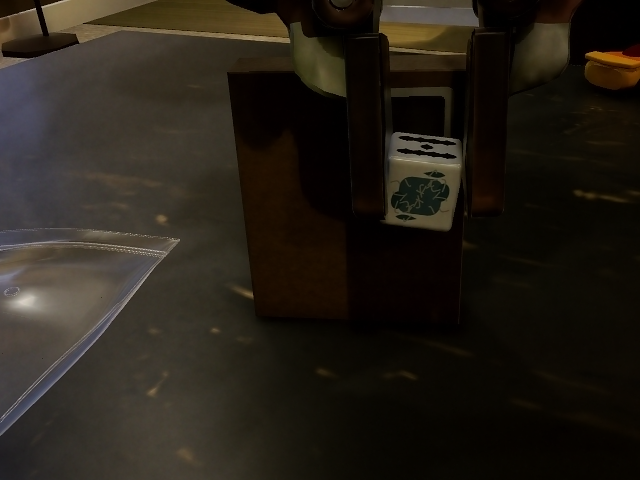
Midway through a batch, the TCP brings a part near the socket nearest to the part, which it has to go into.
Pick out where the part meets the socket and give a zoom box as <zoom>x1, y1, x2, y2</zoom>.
<zoom>350, 30, 530, 210</zoom>
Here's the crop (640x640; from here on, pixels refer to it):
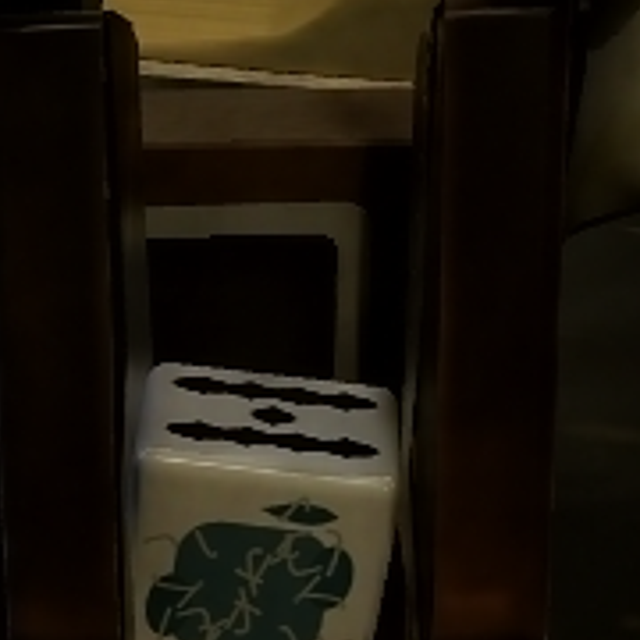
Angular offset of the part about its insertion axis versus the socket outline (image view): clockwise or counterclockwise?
clockwise
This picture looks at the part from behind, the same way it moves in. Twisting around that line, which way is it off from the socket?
Clockwise.
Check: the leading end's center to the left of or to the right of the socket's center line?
right
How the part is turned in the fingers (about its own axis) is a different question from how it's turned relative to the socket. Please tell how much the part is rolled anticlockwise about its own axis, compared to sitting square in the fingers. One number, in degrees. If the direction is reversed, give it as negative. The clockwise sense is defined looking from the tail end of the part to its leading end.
-10
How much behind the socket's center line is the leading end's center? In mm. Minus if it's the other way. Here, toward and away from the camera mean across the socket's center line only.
+4.0
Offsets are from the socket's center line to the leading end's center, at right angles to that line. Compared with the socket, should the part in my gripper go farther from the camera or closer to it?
It should go closer to the camera.
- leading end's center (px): (254, 486)
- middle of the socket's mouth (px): (199, 368)
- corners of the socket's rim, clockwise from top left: (63, 235), (339, 233), (331, 495), (69, 493)
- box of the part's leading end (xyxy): [116, 350, 401, 617]
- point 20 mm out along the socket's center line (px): (186, 488)
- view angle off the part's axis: 23°
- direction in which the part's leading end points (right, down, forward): [0.14, -0.48, 0.86]
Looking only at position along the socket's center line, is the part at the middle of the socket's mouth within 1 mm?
no
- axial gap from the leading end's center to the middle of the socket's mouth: 9.9 mm
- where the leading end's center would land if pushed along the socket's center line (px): (257, 427)
